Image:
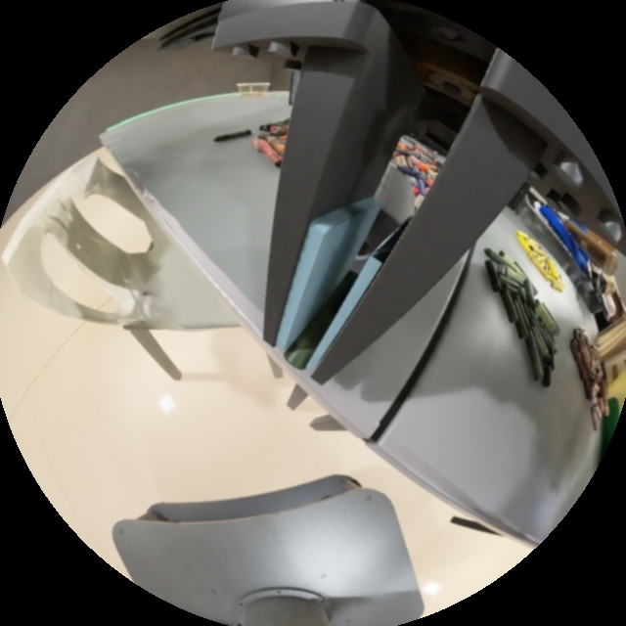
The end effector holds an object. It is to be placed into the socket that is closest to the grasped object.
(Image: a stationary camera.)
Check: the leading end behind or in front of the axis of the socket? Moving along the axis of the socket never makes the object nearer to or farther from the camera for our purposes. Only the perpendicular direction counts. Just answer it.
behind
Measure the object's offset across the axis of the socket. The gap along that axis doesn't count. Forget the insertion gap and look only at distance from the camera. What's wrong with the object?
Too far from the camera.
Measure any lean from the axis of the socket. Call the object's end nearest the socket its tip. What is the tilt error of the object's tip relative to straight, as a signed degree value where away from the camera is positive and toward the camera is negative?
-20°
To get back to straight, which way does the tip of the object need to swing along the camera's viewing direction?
Away from the camera
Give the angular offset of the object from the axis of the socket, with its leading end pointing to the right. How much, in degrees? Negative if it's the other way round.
15
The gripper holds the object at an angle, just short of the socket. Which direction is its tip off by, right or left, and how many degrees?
Right, 15 degrees
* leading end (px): (359, 276)
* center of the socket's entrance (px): (356, 248)
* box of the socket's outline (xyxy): [343, 237, 370, 259]
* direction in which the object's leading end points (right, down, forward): [0.61, -0.78, 0.16]
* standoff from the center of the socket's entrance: 9 mm
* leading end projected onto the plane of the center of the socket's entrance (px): (365, 259)
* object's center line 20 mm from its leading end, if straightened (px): (340, 326)
